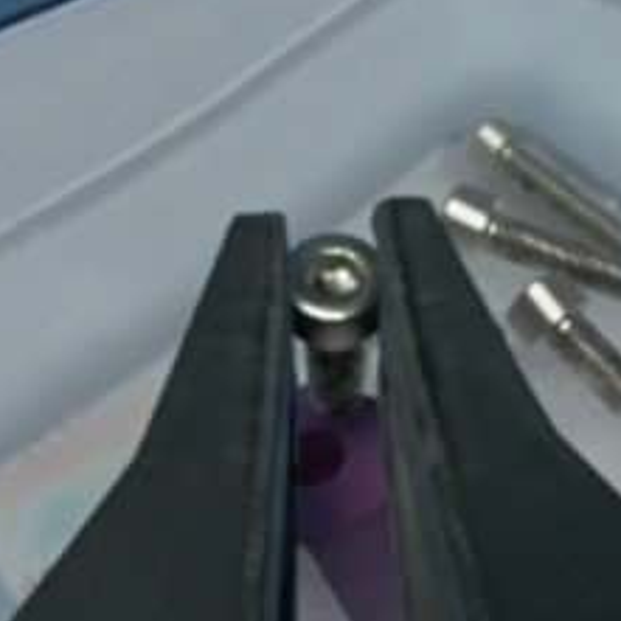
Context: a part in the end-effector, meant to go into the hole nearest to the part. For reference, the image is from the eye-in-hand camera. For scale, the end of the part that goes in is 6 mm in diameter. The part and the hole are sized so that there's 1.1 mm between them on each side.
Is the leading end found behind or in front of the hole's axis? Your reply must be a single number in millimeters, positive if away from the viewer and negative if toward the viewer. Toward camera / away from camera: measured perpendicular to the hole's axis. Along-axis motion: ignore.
+2.7
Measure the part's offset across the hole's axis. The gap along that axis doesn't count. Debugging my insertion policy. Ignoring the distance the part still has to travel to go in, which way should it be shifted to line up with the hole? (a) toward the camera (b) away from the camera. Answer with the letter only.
a
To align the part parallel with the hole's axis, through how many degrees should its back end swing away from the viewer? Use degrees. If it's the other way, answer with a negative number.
+17
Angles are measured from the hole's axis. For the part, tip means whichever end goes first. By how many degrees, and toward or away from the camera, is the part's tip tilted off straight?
17 degrees, away from the camera.
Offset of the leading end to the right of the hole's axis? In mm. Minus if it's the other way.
+5.3
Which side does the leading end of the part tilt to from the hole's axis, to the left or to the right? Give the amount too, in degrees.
Left, 8°
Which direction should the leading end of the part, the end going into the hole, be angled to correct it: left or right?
right
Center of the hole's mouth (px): (310, 457)
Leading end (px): (335, 395)
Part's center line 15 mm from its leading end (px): (334, 334)
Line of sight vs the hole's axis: 38°
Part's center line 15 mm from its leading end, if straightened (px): (300, 309)
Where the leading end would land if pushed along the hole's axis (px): (347, 423)
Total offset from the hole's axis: 6.0 mm
